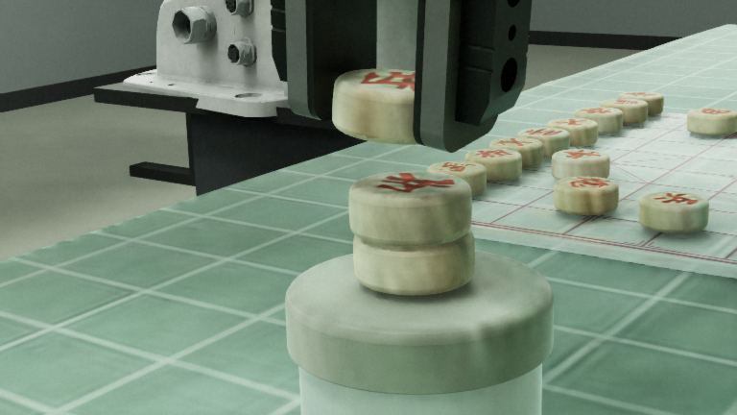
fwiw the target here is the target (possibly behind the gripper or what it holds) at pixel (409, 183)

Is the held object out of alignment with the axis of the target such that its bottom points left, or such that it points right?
Left

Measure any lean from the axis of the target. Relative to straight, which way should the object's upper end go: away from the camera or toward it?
Its upper end should go away from the camera.

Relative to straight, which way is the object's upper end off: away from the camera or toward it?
Its upper end is off toward the camera.

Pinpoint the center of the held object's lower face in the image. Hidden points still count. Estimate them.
(393, 129)

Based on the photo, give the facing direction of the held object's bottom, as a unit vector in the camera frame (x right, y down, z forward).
[-0.07, 0.94, 0.32]

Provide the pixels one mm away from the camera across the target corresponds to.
1.2

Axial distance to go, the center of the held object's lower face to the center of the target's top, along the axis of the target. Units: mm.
11 mm

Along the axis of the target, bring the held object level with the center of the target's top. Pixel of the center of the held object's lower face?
(394, 183)
